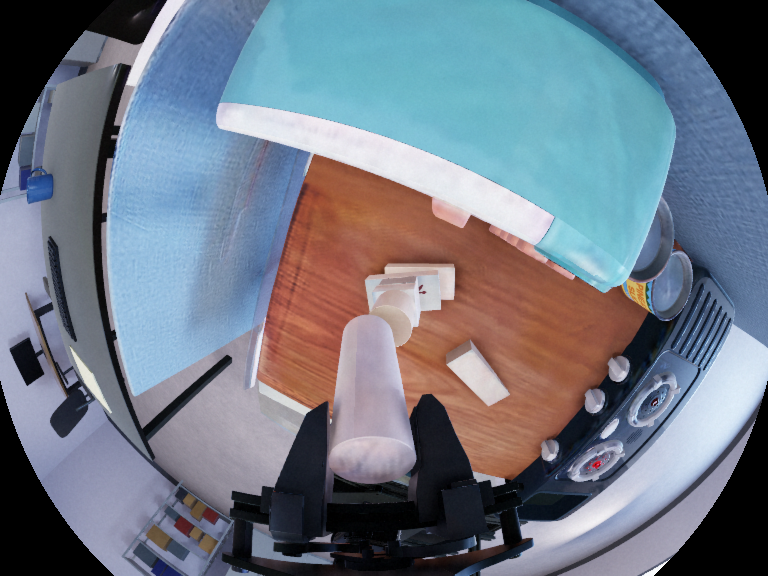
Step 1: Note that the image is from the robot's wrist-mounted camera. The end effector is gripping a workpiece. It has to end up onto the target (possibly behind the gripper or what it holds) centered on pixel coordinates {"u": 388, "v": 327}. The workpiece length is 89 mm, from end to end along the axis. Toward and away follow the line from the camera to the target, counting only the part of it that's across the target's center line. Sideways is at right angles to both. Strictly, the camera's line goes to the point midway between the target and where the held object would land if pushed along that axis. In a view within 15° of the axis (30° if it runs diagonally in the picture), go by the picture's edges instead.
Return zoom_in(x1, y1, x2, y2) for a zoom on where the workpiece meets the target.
zoom_in(120, 280, 400, 560)
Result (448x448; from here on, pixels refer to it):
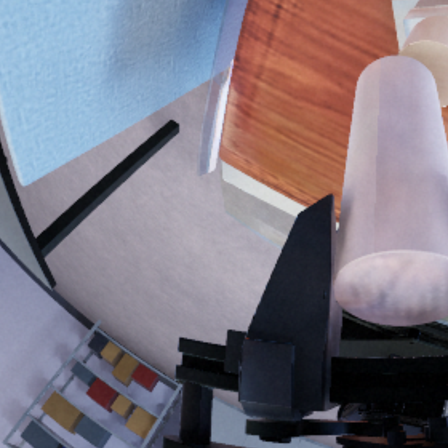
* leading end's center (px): [396, 90]
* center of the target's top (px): [428, 76]
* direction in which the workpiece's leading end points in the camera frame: [-0.07, -0.33, 0.94]
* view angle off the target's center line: 28.7 degrees
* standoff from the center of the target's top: 9.0 mm
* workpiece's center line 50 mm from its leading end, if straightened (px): [354, 174]
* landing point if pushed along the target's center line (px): [401, 79]

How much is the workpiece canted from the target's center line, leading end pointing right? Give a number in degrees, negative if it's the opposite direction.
-13.5

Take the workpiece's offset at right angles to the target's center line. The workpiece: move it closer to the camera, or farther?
Closer

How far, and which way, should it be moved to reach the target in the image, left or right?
9.1 mm right

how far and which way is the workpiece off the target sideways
9.1 mm left
